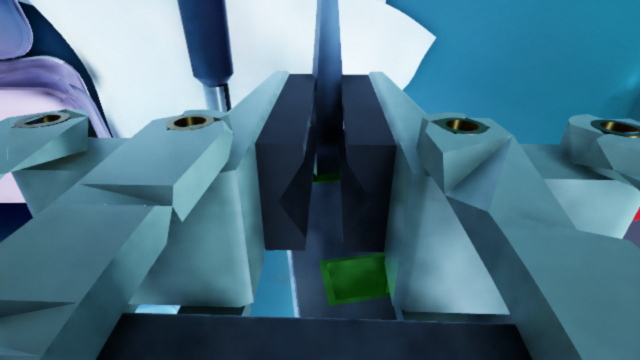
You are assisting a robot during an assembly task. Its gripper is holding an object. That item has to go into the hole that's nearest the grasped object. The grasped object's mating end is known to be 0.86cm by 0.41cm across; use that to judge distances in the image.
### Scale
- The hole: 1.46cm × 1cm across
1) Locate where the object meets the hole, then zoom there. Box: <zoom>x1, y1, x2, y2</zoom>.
<zoom>240, 80, 400, 240</zoom>
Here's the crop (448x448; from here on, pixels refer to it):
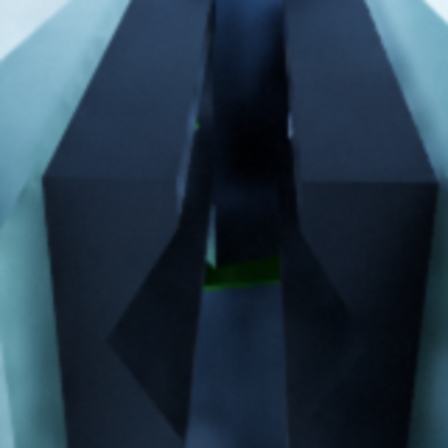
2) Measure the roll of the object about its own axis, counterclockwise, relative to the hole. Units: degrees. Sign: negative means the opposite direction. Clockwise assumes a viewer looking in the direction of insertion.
15
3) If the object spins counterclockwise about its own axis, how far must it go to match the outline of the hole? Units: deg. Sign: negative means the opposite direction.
-15
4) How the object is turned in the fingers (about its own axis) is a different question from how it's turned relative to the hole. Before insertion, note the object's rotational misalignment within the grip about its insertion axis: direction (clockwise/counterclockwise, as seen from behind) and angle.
Counterclockwise, 26°
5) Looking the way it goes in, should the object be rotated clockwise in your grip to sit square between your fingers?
Yes
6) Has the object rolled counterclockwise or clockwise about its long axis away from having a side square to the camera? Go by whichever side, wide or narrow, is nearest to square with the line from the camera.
Counterclockwise
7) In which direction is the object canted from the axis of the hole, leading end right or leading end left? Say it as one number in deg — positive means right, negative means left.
0
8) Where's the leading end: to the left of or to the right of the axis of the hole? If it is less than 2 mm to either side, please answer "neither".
neither
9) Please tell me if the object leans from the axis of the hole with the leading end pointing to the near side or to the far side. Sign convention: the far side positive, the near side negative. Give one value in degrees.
-5
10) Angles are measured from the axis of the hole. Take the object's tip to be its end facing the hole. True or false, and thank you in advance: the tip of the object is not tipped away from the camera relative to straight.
True
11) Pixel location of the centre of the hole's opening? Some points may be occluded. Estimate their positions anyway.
(246, 258)
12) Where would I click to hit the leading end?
(241, 254)
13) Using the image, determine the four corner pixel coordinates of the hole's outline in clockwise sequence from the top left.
(176, 241), (299, 231), (319, 275), (187, 287)
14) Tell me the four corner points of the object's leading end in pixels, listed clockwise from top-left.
(201, 254), (266, 241), (281, 254), (215, 268)
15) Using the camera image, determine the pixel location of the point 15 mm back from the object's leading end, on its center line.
(242, 126)
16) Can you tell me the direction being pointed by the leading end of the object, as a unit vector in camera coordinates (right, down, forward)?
[0.00, 0.89, 0.46]
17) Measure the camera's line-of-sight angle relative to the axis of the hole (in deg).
59
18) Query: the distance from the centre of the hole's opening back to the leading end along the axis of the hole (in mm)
1
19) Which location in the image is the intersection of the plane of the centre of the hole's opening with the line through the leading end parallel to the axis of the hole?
(241, 259)
